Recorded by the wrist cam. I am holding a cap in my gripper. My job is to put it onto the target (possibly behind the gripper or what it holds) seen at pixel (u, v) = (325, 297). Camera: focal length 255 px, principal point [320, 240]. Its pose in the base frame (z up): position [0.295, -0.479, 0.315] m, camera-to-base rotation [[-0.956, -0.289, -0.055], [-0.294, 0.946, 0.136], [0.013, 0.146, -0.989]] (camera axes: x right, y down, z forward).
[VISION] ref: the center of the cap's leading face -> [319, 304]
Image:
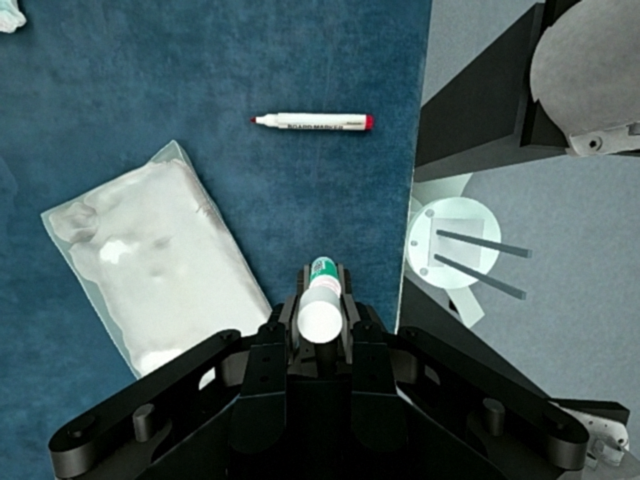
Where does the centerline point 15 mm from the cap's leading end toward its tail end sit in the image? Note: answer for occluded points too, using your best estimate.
[319, 315]
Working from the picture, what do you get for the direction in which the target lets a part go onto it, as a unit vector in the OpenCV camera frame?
[-0.01, -0.15, 0.99]
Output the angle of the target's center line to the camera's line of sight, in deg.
21
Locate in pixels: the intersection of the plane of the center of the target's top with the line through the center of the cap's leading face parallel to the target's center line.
[319, 291]
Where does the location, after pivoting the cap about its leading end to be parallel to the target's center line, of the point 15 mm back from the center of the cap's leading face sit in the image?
[320, 314]
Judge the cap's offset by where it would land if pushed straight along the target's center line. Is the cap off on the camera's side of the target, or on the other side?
the camera's side
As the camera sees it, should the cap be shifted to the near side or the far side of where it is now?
the far side
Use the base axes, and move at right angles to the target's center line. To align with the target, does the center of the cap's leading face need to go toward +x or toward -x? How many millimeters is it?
5.6 mm -x
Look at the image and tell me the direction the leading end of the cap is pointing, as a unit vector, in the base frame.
[-0.01, -0.03, -1.00]
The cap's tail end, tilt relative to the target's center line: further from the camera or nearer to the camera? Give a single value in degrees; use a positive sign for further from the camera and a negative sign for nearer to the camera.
2
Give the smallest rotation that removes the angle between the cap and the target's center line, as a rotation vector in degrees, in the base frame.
[2, 0, 0]
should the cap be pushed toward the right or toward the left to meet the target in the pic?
toward the right
